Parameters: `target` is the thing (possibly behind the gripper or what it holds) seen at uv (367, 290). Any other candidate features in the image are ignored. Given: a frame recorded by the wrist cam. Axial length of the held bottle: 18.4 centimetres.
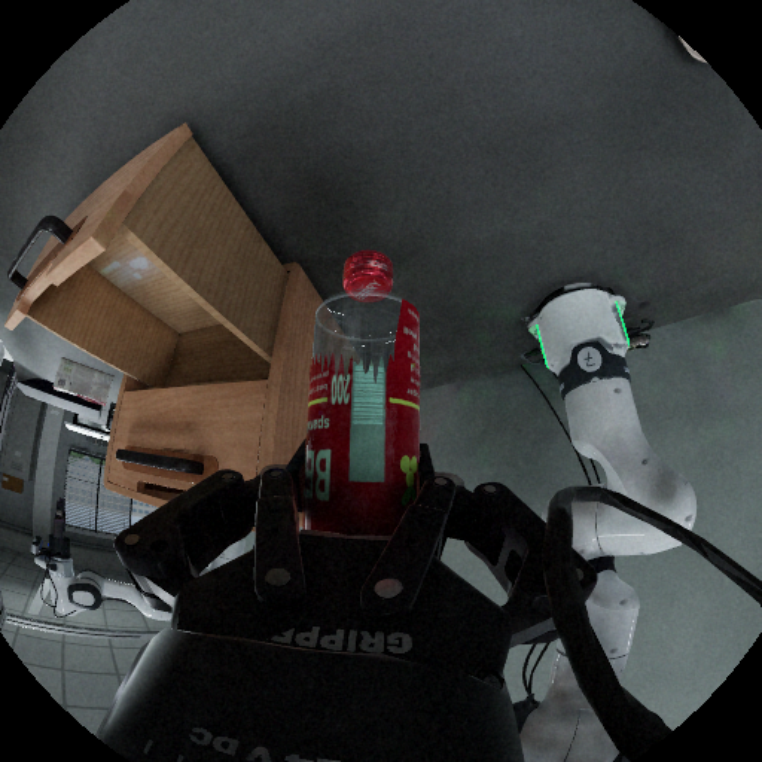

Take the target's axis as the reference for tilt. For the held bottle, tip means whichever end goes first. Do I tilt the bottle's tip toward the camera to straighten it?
No.
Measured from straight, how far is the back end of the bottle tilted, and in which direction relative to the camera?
5°, away from the camera
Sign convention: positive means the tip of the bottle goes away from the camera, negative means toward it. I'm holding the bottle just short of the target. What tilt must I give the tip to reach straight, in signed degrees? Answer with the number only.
5
